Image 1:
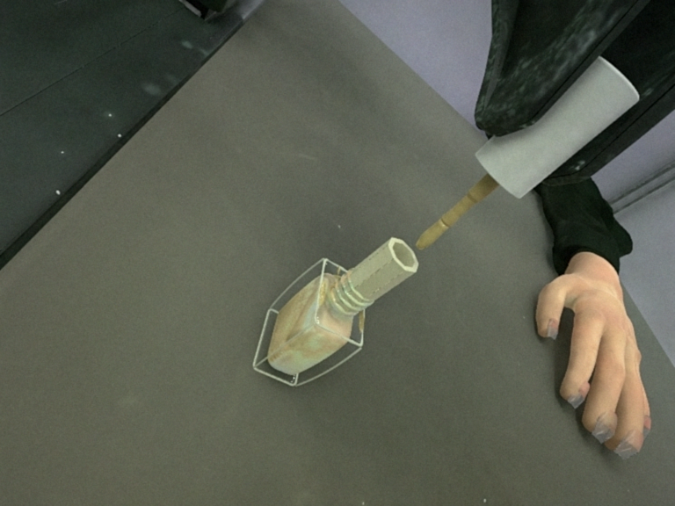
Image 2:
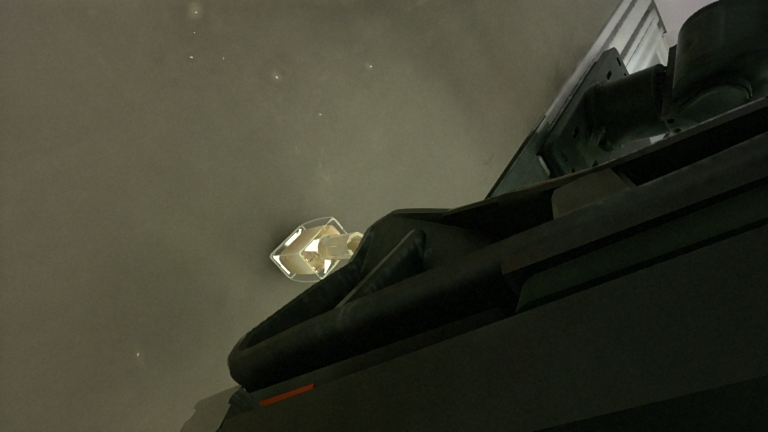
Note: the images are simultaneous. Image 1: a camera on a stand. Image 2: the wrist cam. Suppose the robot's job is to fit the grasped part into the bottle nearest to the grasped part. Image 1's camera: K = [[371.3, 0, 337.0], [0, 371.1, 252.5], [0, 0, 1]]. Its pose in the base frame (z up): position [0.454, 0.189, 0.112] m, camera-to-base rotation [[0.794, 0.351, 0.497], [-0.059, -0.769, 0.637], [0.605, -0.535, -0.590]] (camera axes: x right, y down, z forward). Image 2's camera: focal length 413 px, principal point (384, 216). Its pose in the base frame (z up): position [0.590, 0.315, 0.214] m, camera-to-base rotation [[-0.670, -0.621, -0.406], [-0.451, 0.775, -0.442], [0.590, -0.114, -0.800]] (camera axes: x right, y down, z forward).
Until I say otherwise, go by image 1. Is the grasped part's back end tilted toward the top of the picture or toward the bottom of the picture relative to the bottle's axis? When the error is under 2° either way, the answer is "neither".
Up
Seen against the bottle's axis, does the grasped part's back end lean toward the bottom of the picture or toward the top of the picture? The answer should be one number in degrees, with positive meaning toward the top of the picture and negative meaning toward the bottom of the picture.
4.9
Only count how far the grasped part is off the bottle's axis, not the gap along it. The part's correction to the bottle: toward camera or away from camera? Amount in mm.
Toward camera, 5.9 mm.
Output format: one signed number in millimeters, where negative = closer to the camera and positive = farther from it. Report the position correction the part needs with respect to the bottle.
-5.9
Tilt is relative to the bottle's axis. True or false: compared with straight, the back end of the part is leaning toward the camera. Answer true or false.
false
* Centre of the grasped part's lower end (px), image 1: (418, 246)
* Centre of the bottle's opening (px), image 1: (403, 254)
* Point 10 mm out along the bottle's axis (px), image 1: (431, 233)
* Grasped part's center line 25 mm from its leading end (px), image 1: (490, 181)
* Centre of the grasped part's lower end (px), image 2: (348, 244)
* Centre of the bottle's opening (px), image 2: (357, 244)
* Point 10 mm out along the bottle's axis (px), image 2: (370, 243)
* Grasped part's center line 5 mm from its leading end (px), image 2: (354, 245)
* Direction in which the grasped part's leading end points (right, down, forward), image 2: [-0.55, 0.02, 0.84]
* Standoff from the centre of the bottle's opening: 2.0 mm
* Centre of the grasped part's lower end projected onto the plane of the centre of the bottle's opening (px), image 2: (345, 245)
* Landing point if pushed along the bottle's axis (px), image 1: (413, 250)
